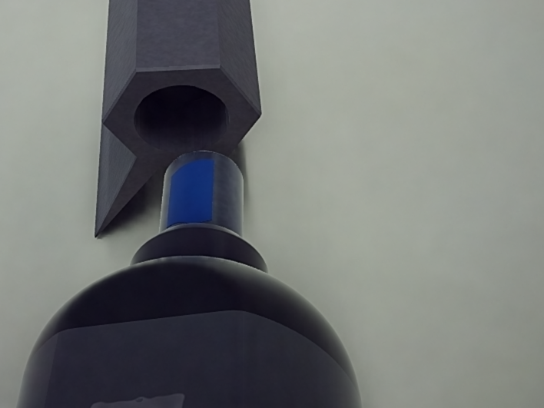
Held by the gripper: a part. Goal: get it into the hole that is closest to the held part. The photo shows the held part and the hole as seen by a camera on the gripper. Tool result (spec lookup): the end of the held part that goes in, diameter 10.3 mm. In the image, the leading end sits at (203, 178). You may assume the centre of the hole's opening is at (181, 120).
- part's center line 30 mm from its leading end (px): (193, 371)
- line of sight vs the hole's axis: 45.7°
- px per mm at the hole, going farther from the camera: 4.7
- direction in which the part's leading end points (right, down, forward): [0.06, -0.62, 0.78]
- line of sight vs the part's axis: 42.7°
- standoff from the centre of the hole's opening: 16.7 mm
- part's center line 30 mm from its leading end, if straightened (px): (212, 389)
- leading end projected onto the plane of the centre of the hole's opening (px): (200, 90)
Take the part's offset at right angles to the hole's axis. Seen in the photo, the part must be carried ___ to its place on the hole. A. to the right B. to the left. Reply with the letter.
B
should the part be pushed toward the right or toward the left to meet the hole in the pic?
toward the left
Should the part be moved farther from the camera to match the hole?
Yes
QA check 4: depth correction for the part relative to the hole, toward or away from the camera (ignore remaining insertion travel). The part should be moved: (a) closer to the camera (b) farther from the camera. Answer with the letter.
b
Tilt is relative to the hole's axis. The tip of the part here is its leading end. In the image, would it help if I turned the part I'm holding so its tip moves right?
No
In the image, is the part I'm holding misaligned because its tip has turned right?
Yes
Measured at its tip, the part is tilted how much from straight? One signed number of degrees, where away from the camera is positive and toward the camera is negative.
+6.6°
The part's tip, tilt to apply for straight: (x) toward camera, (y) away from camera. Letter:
x
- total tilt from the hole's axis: 7.6°
